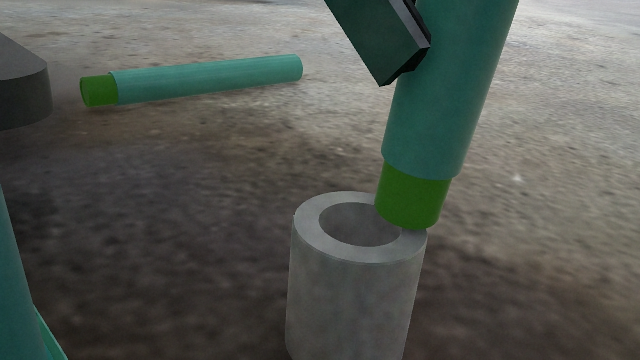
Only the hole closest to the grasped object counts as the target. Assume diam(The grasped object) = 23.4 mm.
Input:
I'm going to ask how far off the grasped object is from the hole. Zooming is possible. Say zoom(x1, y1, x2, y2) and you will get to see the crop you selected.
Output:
zoom(160, 0, 510, 350)
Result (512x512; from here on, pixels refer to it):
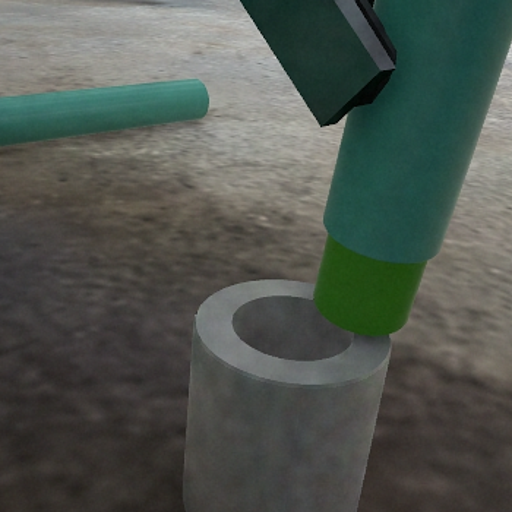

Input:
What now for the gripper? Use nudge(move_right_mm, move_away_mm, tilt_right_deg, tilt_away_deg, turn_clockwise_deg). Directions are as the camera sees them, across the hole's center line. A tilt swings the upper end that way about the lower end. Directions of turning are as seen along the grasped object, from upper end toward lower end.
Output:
nudge(-12.6, -9.9, -5, 3, 0)
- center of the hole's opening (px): (292, 325)
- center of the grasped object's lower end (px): (359, 308)
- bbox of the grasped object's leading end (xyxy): [312, 281, 406, 337]
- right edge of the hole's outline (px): (354, 336)
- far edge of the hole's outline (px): (299, 297)
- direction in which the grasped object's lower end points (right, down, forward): [-0.15, 0.85, 0.51]
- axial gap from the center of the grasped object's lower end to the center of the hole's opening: 1.0 mm
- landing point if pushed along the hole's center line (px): (358, 312)
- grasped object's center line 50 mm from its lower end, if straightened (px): (404, 63)
